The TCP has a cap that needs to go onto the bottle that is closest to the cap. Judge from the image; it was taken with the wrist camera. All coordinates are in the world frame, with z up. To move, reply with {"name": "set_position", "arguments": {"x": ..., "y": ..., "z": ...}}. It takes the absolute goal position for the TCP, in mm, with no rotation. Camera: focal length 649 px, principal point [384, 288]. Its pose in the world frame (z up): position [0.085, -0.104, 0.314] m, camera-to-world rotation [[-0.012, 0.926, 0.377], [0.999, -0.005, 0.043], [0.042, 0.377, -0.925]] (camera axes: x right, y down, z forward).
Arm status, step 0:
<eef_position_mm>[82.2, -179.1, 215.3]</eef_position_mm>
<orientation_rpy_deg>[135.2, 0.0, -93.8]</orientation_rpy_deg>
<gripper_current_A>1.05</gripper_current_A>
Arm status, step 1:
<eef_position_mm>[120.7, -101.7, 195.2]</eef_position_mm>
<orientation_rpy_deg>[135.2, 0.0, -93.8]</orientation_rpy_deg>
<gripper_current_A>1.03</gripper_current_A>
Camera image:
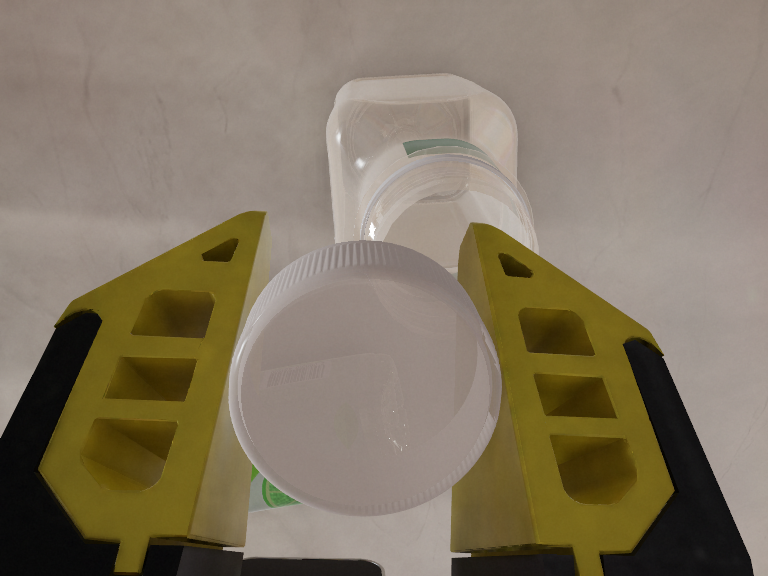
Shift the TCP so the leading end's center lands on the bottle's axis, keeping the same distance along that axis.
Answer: {"name": "set_position", "arguments": {"x": 116.2, "y": -82.0, "z": 195.2}}
